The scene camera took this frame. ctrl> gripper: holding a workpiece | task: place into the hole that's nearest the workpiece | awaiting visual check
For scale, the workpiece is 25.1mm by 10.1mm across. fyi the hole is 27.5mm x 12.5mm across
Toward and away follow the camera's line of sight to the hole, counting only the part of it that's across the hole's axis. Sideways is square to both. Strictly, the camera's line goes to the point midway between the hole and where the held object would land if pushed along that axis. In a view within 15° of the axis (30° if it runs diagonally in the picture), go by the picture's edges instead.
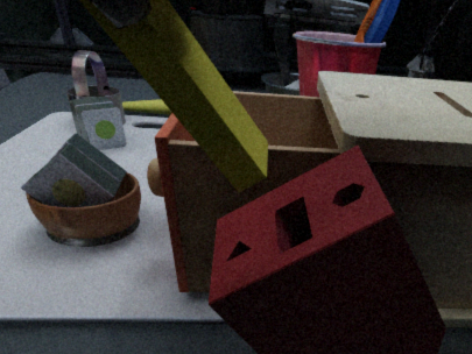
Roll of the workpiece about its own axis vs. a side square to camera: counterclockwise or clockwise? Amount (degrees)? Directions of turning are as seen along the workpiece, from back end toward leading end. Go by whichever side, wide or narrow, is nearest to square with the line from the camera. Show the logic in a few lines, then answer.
Across its leading end, its midline runs from (242, 174) to (268, 159)
Square to the camera, that would run from (243, 176) to (267, 157)
So it's rolled about 18° clockwise
=> 18° clockwise

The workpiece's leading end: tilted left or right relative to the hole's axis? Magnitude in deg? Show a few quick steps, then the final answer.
Leading end at (255, 167)
30 mm back along its center line: (189, 80)
If it were straight, that would be at (195, 77)
The difference has a component of 6.7 px left
At about 3.71 px/mm, that's 6.7 / 3.71 = 1.8 mm
Its back end leans asin(1.8 / 30) = 3° that way, so its leading end points right
=> 3° right
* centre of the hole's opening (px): (292, 223)
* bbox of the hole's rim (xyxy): [274, 196, 312, 254]
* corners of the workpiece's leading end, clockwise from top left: (245, 157), (268, 143), (267, 179), (239, 194)
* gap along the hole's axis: 24.3 mm
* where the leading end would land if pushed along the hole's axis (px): (292, 223)
